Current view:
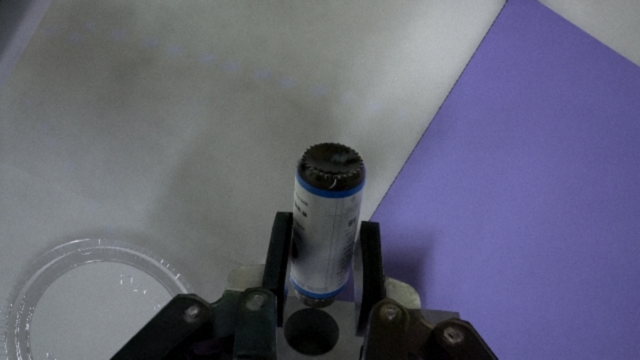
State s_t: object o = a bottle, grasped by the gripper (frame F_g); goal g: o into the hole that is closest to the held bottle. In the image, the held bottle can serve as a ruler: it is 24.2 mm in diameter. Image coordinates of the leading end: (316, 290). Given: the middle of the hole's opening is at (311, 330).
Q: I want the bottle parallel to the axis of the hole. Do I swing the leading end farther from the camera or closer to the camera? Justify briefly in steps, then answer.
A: Leading end at (316, 290)
50 mm back along its center line: (327, 203)
If it were straight, that would be at (328, 200)
The difference has a component of 3.0 px closer to the camera
At about 1.75 px/mm, that's 3.0 / 1.75 = 1.7 mm
Its rear end leans asin(1.7 / 50) = 2° that way, so its leading end points farther from the camera
Final answer: Closer
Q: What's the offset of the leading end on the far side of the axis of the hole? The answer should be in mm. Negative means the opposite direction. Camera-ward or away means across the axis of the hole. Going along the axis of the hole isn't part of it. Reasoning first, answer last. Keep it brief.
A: Leading end at (316, 290), hole at (311, 330)
Gap along the axis ≈ 23.4 mm
Pushed straight in, it lands at (312, 324)
Its miss has a component of 6.8 px farther from the camera
Scale that way ≈ 1.87 px/mm
Offset = 6.8 / 1.87 = 3.6 mm
Final answer: 3.6
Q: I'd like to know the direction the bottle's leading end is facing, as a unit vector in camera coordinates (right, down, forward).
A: [-0.08, 0.78, 0.63]
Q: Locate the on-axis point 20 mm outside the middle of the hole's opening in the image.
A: (315, 302)
